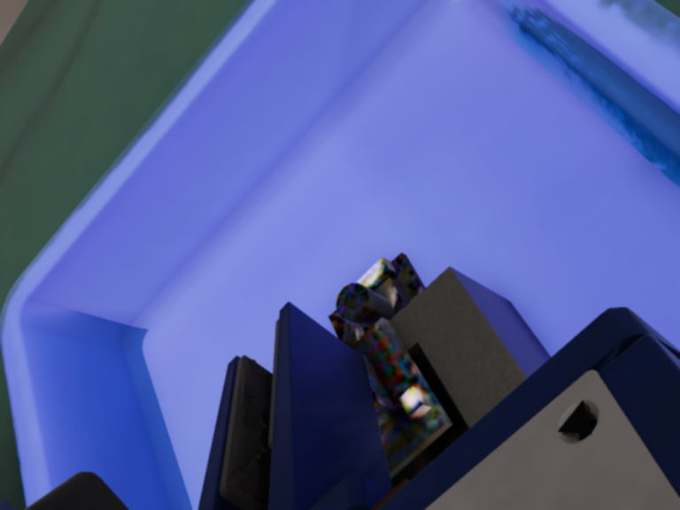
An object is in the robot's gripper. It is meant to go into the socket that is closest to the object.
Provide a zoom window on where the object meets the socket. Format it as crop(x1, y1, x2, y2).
crop(190, 160, 540, 510)
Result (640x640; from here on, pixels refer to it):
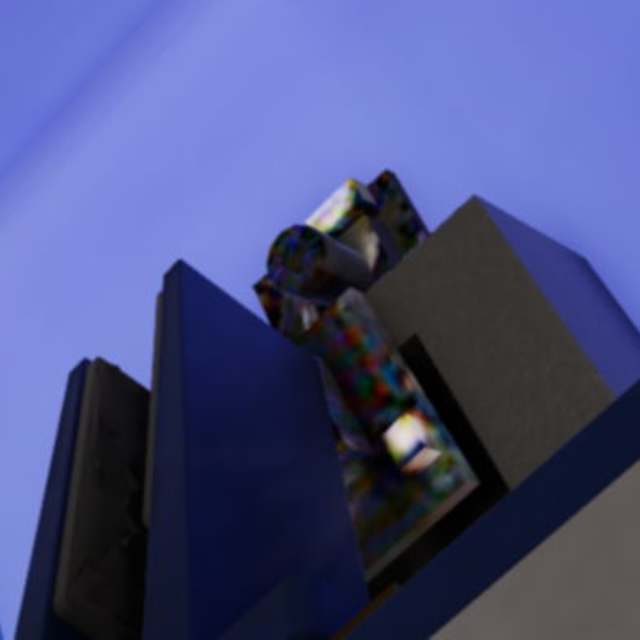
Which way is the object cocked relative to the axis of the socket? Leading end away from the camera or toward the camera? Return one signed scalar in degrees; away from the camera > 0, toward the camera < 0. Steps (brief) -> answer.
Leading end at [330, 462]
10 mm back along its center line: [289, 450]
If it were straight, that would be at [291, 452]
The difference has a component of 1.8 px away from the camera
At about 5.35 px/mm, that's 1.8 / 5.35 = 0.3 mm
Its rear end leans asin(0.3 / 10) = 2° that way, so its leading end points toward the camera
So: -2
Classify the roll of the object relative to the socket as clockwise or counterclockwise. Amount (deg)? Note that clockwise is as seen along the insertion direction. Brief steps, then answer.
Across its leading end, its midline runs from [248, 538] to [417, 381]
Matched to the socket, that would run from [246, 534] to [419, 385]
So it's rolled about 2° counterclockwise
So: 2 degrees counterclockwise
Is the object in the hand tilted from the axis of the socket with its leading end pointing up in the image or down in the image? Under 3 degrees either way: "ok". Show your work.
Leading end at [330, 462]
10 mm back along its center line: [289, 450]
If it were straight, that would be at [291, 452]
The difference has a component of 1.7 px up in the image
At about 6.94 px/mm, that's 1.7 / 6.94 = 0.2 mm
Its rear end leans asin(0.2 / 10) = 1° that way, so its leading end points down in the image
So: ok
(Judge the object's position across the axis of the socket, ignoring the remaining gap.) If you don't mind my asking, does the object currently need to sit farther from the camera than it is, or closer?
closer
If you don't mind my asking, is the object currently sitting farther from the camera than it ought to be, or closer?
farther
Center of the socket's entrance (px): [378, 523]
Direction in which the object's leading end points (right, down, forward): [0.63, 0.33, 0.70]
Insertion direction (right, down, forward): [0.61, 0.30, 0.73]
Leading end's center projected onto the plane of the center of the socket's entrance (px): [335, 463]
